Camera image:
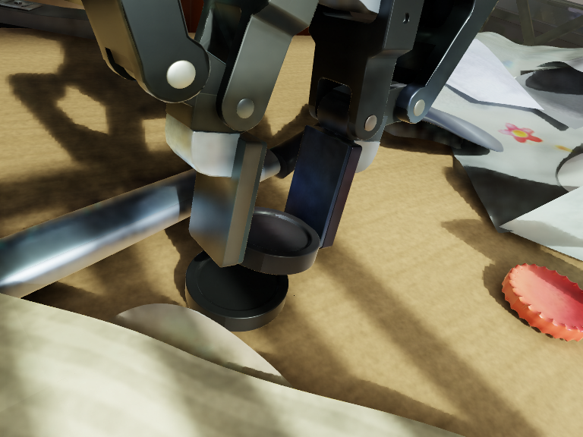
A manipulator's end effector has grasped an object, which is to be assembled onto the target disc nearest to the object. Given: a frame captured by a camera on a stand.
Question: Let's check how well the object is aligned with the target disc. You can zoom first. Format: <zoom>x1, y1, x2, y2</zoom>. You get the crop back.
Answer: <zoom>130, 110, 370, 350</zoom>
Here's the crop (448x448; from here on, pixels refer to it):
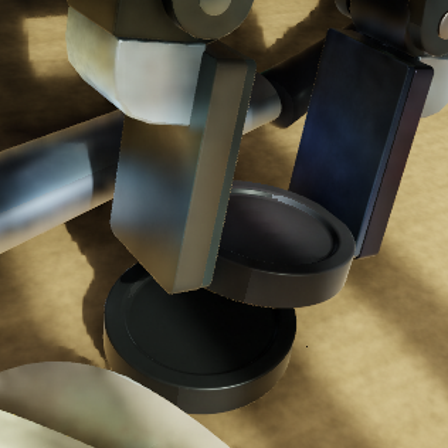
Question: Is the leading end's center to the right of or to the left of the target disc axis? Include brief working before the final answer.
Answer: Leading end at [256, 255], target disc at [202, 311]
Gap along the axis ≈ 5.8 mm
Pushed straight on, it lands at [252, 279]
Its miss has a component of 43.6 px to the right
Scale that way ≈ 5.82 px/mm
Offset = 43.6 / 5.82 = 7.5 mm
Answer: Right
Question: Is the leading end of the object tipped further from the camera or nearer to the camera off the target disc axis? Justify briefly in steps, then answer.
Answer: Leading end at [256, 255]
10 mm back along its center line: [269, 204]
If it were straight, that would be at [264, 210]
The difference has a component of 8.2 px further from the camera
At about 3.72 px/mm, that's 8.2 / 3.72 = 2.2 mm
Its back end leans asin(2.2 / 10) = 13° that way, so its leading end points nearer to the camera
Answer: Nearer
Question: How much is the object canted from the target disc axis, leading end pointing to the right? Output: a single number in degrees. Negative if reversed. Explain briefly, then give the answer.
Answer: Leading end at [256, 255]
10 mm back along its center line: [269, 204]
If it were straight, that would be at [264, 210]
The difference has a component of 4.3 px to the right
At about 6.02 px/mm, that's 4.3 / 6.02 = 0.7 mm
Its back end leans asin(0.7 / 10) = 4° that way, so its leading end points to the left
Answer: -4
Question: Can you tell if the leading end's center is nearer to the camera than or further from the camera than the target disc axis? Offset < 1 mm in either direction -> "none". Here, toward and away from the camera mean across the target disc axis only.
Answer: Further
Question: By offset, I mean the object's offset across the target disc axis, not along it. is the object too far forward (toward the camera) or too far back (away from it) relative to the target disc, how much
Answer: too far back, 9.4 mm
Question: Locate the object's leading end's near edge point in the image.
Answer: [252, 306]
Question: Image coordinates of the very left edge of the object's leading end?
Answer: [165, 235]
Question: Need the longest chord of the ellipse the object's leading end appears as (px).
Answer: 186 px
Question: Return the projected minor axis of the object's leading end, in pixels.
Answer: 90 px
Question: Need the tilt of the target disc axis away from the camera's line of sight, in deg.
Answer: 43 degrees
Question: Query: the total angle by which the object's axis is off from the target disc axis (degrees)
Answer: 13 degrees
